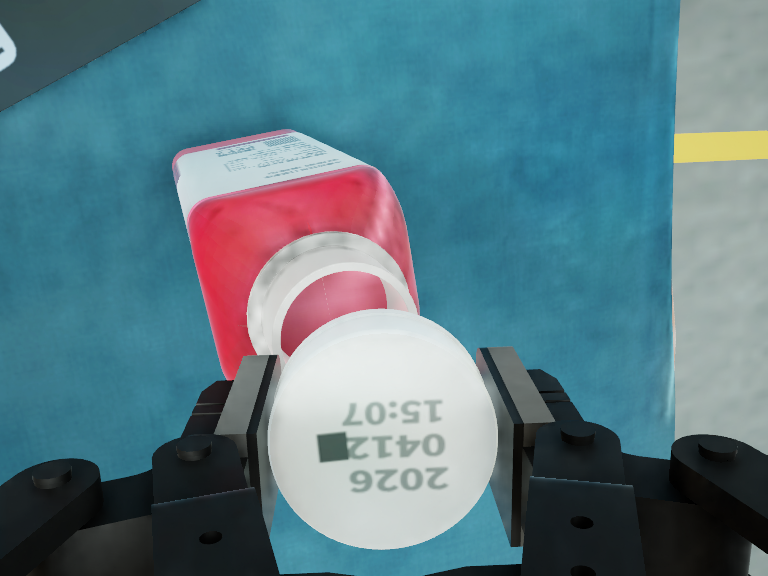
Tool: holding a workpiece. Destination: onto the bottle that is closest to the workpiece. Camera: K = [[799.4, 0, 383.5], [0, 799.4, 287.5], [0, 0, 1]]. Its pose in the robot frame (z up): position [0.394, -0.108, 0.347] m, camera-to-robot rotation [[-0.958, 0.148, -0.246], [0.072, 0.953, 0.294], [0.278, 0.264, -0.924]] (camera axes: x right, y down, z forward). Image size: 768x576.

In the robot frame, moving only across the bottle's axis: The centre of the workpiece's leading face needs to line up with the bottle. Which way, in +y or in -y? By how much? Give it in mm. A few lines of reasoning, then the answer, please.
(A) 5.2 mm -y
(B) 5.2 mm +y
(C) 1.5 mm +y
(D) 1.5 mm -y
Move right ≈ 0.7 mm, along [-1.00, 0.07, 0.00]
Move down in the image ≈ -5.2 mm, along [0.07, 1.00, 0.00]
y: 0.7 × 0.07 + -5.2 × 1.0 = -5.2 mm
Answer: A
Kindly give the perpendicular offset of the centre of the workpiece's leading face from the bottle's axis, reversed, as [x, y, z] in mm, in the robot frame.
[-1.1, -5.1, 0.0]
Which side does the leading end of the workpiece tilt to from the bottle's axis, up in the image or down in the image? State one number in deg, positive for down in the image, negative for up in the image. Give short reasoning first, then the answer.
Leading end at (380,412)
10 mm back along its center line: (382,430)
If it were straight, that would be at (395,435)
The difference has a component of 5.4 px up in the image
At about 5.13 px/mm, that's 5.4 / 5.13 = 1.1 mm
Its back end leans asin(1.1 / 10) = 6° that way, so its leading end points down in the image
Answer: 6
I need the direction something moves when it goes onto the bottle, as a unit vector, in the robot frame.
[0.00, 0.00, -1.00]
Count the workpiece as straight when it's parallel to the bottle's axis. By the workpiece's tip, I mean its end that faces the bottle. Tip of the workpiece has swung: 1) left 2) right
2
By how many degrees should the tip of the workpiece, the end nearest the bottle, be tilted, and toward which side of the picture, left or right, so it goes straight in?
14° to the left
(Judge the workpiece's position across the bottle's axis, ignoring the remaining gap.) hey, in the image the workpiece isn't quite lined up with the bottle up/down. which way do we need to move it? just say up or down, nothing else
up
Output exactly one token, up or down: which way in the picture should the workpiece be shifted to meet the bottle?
up
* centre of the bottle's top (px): (347,335)
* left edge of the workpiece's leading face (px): (274,416)
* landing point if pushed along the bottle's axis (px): (344,358)
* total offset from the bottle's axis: 5.3 mm
